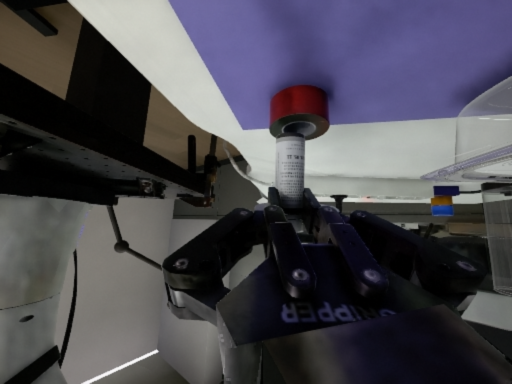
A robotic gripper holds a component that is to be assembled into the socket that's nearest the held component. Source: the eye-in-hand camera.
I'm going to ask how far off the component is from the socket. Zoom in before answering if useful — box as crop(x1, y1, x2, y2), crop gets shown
crop(210, 100, 370, 260)
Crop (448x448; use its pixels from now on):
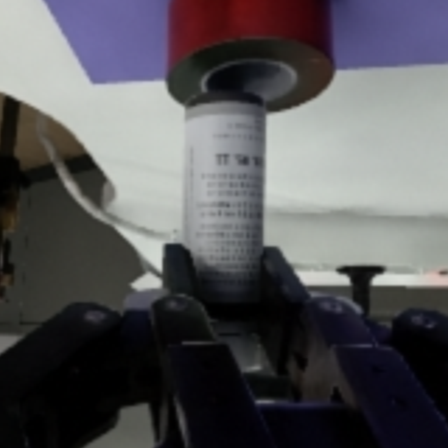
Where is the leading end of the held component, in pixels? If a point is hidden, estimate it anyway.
[225, 100]
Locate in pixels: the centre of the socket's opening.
[248, 83]
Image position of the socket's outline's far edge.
[247, 102]
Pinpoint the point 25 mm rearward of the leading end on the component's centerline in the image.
[223, 184]
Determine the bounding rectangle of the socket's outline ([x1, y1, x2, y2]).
[205, 62, 292, 102]
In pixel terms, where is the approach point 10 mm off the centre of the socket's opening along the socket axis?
[248, 113]
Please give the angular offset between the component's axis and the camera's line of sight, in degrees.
75
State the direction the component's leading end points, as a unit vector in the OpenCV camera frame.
[0.02, -1.00, -0.01]
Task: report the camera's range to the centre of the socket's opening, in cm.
18.8 cm
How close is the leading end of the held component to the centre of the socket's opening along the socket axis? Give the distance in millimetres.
10.5 mm
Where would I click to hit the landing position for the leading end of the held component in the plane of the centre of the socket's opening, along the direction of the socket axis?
[225, 67]
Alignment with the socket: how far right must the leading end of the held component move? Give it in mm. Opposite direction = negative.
6.8
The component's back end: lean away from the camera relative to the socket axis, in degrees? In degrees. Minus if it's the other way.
10
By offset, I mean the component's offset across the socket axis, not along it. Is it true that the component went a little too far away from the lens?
No
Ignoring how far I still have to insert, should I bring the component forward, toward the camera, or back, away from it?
I should bring it back.
